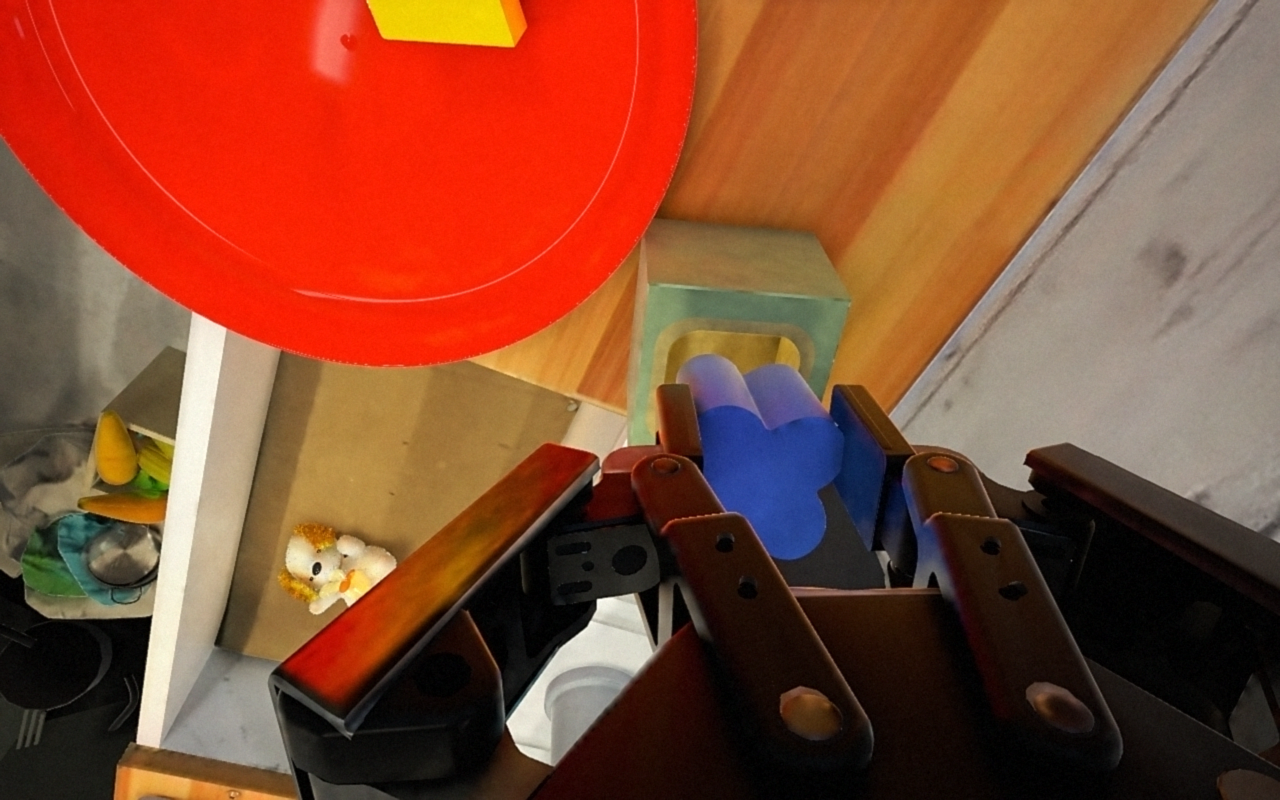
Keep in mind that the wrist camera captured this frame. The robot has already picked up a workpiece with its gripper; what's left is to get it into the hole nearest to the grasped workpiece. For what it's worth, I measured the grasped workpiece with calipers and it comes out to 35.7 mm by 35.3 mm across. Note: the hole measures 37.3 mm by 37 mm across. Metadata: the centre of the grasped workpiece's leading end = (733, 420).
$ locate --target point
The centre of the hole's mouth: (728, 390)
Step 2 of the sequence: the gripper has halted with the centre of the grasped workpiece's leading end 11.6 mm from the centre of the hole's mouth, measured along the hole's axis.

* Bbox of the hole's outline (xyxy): [656, 327, 806, 446]
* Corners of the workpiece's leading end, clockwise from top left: (681, 348), (812, 367), (782, 487), (658, 470)
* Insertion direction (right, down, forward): [-0.02, -0.56, 0.83]
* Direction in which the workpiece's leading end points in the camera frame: [-0.02, -0.34, 0.94]
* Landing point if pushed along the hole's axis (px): (728, 396)
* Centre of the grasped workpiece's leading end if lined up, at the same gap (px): (733, 413)
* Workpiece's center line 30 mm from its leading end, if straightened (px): (749, 494)
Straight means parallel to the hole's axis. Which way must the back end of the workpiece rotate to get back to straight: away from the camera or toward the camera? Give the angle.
Away from the camera, 14°
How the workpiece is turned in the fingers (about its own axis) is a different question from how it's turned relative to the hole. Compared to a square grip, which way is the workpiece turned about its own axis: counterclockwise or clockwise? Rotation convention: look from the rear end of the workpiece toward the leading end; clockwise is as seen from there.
Clockwise
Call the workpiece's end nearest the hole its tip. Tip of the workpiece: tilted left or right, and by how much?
Left by 3°
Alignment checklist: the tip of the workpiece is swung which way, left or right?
left
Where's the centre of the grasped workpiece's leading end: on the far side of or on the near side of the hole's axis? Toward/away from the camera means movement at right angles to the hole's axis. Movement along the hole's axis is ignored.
Far side
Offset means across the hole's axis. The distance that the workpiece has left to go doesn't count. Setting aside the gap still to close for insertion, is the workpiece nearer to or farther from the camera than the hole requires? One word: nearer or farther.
farther
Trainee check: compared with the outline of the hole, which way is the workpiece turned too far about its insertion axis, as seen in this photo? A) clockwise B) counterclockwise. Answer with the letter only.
A
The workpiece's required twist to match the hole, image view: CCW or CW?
CCW
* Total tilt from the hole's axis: 14°
